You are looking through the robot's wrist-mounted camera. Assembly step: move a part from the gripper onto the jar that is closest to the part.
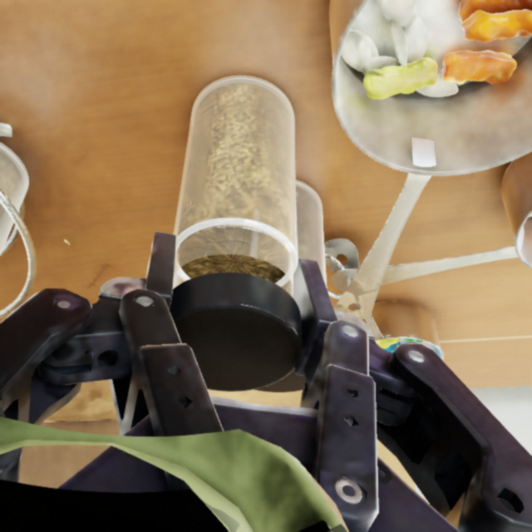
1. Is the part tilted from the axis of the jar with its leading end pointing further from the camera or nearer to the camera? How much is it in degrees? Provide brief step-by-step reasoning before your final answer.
Leading end at (230, 320)
10 mm back along its center line: (229, 345)
If it were straight, that would be at (228, 348)
The difference has a component of 2.2 px nearer to the camera
At about 1.55 px/mm, that's 2.2 / 1.55 = 1.4 mm
Its tail end leans asin(1.4 / 10) = 8° that way, so its leading end points further from the camera
Final answer: Further, 8°
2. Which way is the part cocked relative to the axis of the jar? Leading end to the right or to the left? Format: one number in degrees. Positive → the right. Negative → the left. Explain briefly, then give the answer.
Leading end at (230, 320)
10 mm back along its center line: (229, 345)
If it were straight, that would be at (228, 348)
The difference has a component of 0.3 px to the right
At about 3.28 px/mm, that's 0.3 / 3.28 = 0.1 mm
Its tail end leans asin(0.1 / 10) = 1° that way, so its leading end points to the left
Final answer: -1
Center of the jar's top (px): (233, 265)
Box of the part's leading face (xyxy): [159, 271, 300, 361]
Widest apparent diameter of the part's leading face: 141 px
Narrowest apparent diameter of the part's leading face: 89 px
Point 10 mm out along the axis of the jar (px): (232, 289)
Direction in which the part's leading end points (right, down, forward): [0.00, -0.71, 0.70]
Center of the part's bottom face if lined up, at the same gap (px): (230, 317)
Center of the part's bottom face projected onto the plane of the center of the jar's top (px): (233, 268)
